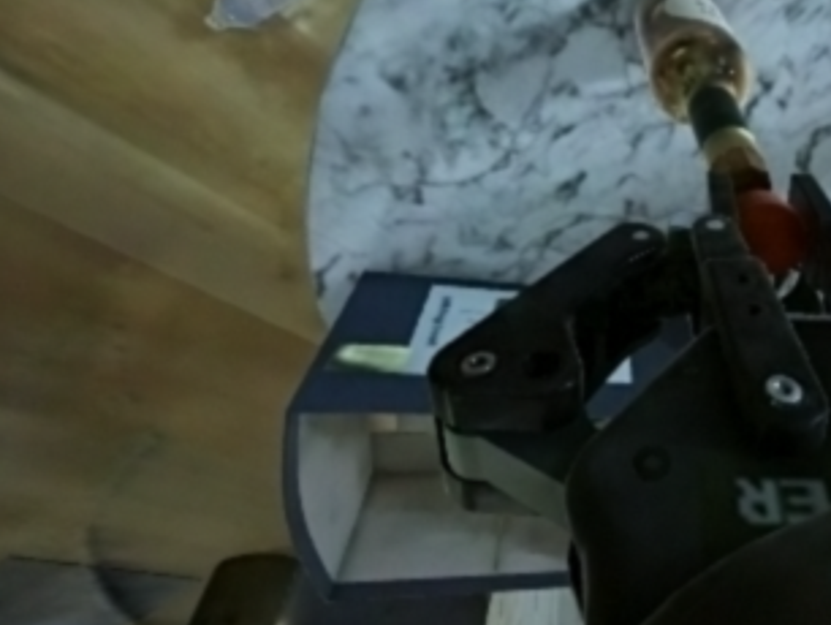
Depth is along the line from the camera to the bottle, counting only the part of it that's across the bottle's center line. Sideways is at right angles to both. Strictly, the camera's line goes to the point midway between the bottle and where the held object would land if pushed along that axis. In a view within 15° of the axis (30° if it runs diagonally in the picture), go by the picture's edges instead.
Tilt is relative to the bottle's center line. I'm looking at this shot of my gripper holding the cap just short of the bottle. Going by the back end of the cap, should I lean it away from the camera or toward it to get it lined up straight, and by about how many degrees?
Away from the camera, 23°
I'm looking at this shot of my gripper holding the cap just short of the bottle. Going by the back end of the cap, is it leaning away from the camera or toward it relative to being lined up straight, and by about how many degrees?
Toward the camera, 23°
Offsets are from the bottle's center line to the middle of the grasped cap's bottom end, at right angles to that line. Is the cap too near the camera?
No
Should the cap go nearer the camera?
Yes
